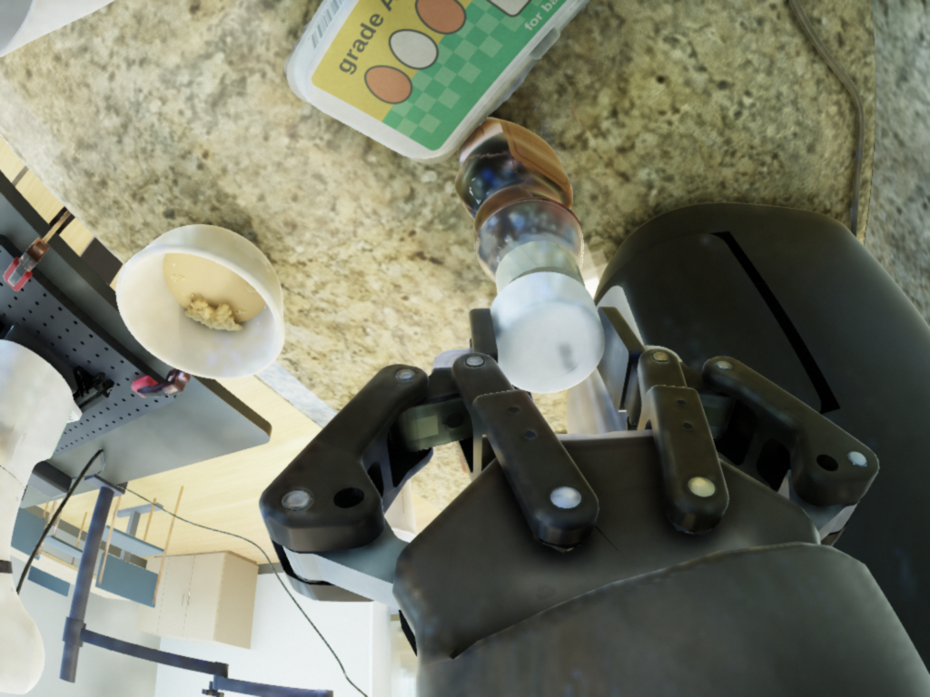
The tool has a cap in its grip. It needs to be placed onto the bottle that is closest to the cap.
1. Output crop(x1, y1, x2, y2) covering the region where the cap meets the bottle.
crop(470, 220, 640, 390)
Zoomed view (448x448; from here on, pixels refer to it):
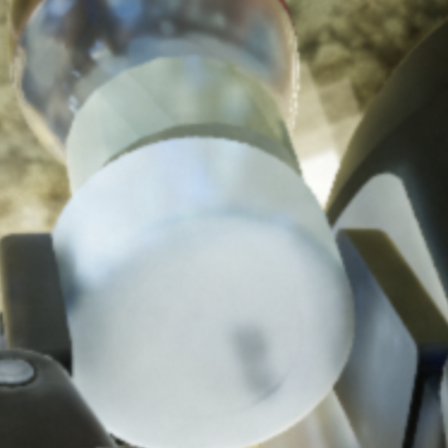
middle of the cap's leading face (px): [190, 267]
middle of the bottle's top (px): [192, 214]
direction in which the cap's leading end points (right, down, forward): [0.01, -0.55, 0.83]
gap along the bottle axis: 14 mm
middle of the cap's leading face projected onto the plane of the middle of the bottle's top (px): [175, 202]
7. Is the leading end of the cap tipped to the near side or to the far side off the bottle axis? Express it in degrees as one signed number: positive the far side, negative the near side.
15.1
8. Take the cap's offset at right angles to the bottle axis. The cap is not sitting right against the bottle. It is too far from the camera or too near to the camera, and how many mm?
Too near to the camera, by 3 mm.
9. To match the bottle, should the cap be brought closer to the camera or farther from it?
Farther
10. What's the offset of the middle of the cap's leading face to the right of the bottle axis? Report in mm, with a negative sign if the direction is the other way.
-2
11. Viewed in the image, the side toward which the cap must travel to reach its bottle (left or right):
Right
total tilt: 15.1 deg
